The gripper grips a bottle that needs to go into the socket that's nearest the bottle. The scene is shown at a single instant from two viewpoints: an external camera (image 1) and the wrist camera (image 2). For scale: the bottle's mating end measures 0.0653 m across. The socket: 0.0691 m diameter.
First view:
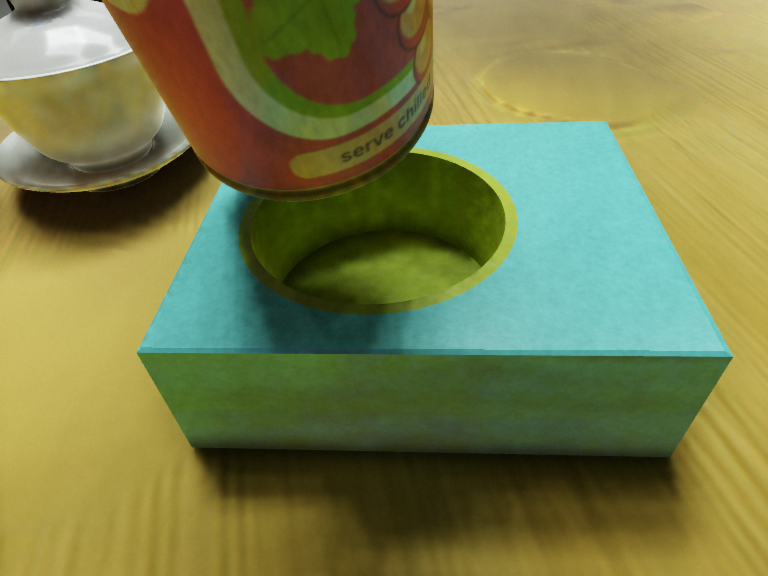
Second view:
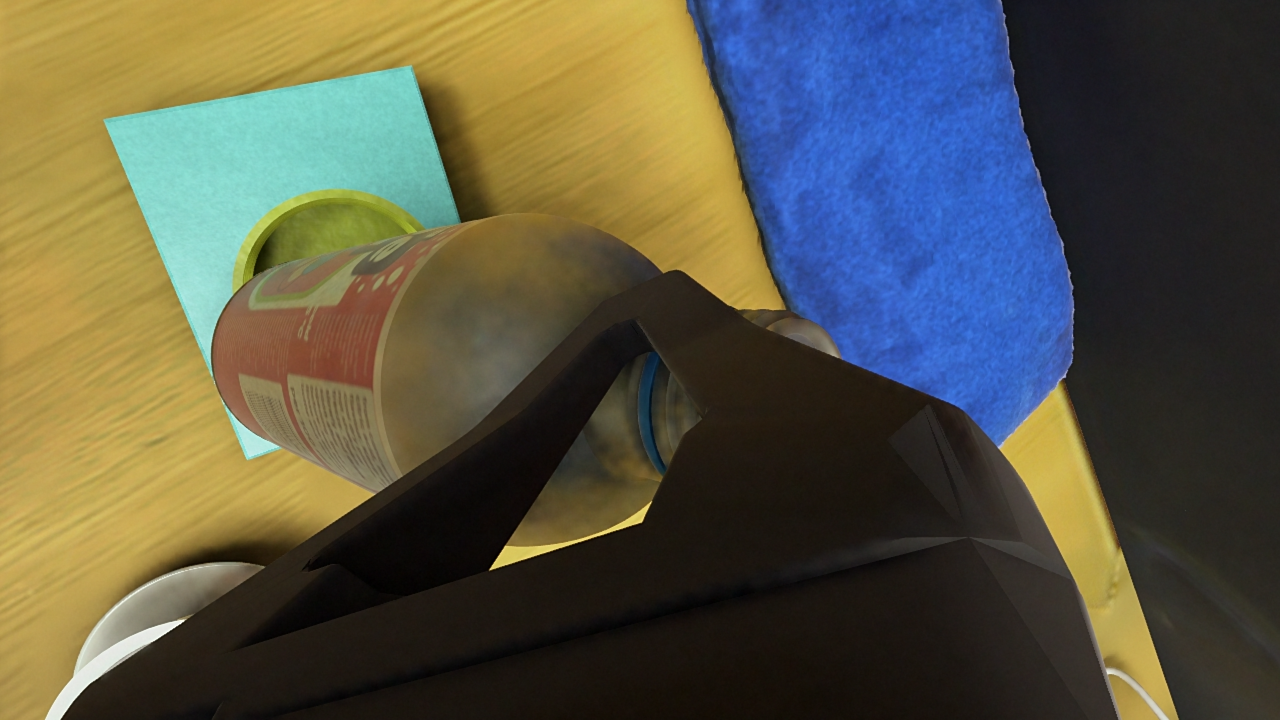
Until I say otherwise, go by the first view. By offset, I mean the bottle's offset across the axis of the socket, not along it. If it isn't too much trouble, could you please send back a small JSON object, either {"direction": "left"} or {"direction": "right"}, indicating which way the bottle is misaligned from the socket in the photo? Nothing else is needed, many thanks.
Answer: {"direction": "left"}
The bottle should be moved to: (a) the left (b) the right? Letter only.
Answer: b
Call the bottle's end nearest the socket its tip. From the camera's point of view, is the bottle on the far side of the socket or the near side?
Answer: The far side
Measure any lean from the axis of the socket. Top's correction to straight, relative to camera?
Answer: 19° away from the camera.
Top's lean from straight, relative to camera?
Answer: 19° toward the camera.
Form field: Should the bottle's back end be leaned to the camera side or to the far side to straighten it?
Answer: The back end should be leaned 19° to the far side.
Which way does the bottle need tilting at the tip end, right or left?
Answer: Left
